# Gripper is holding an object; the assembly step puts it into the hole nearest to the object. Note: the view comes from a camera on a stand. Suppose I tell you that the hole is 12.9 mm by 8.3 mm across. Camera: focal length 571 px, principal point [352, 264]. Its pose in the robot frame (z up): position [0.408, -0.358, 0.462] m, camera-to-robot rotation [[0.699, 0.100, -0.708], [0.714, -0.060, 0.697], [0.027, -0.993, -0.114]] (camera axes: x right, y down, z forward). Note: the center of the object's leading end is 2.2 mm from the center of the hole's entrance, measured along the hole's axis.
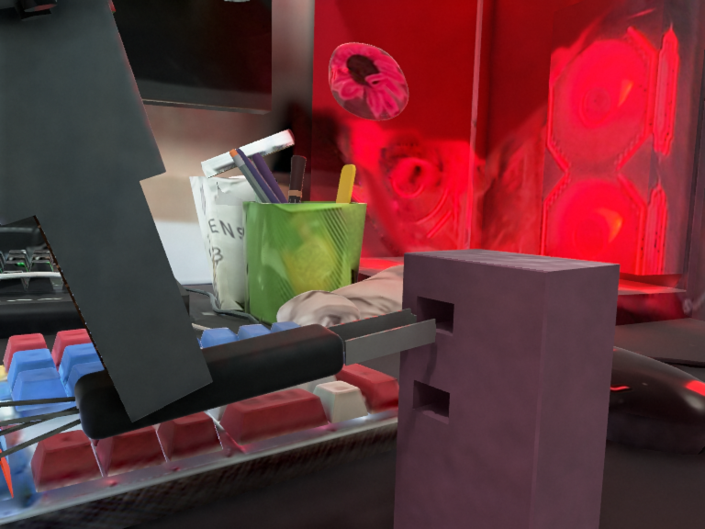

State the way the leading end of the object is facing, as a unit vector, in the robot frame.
[0.23, 0.97, 0.11]
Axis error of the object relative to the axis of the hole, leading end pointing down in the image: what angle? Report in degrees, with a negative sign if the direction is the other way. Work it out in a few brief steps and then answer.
Leading end at [423, 324]
50 mm back along its center line: [238, 369]
If it were straight, that would be at [251, 352]
The difference has a component of 15.4 px down in the image
At about 4.84 px/mm, that's 15.4 / 4.84 = 3.2 mm
Its back end leans asin(3.2 / 50) = 4° that way, so its leading end points up in the image
Final answer: -4
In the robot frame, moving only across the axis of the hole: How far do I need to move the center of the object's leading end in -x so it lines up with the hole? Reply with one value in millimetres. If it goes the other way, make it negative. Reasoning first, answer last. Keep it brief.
Move down in the image ≈ -1.7 mm, along [0.29, -0.03, -0.96]
Move away from the camera ≈ -2.2 mm, along [-0.95, 0.09, -0.29]
x: -1.7 × 0.29 + -2.2 × -0.95 = 1.6 mm
Final answer: -1.6
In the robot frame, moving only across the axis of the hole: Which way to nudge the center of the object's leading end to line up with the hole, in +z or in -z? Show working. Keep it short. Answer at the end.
Move down in the image ≈ -1.7 mm, along [0.29, -0.03, -0.96]
Move away from the camera ≈ -2.2 mm, along [-0.95, 0.09, -0.29]
z: -1.7 × -0.96 + -2.2 × -0.29 = 2.3 mm
Final answer: +z
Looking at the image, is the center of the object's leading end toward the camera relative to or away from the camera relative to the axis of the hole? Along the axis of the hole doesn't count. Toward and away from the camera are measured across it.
Away
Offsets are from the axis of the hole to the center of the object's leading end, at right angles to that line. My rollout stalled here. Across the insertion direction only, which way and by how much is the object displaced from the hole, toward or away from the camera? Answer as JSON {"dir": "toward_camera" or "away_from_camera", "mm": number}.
{"dir": "away_from_camera", "mm": 2.2}
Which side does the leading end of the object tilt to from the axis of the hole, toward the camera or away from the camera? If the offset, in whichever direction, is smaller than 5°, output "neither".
Toward
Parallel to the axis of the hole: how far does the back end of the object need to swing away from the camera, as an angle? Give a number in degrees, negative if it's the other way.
-9
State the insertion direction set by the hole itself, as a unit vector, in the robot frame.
[0.10, 1.00, 0.00]
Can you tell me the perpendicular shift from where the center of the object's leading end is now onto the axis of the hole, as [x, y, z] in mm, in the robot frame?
[1.6, -0.2, 2.3]
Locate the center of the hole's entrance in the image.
[434, 315]
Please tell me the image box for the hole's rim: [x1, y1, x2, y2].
[415, 295, 454, 336]
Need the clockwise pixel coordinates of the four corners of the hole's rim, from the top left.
[417, 295], [454, 303], [452, 336], [415, 326]
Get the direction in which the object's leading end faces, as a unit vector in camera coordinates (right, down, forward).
[0.85, -0.14, 0.50]
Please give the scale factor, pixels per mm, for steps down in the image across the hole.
3.9
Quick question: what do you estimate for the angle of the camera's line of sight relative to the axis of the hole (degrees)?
44°
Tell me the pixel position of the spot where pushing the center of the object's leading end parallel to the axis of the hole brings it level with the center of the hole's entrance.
[429, 323]
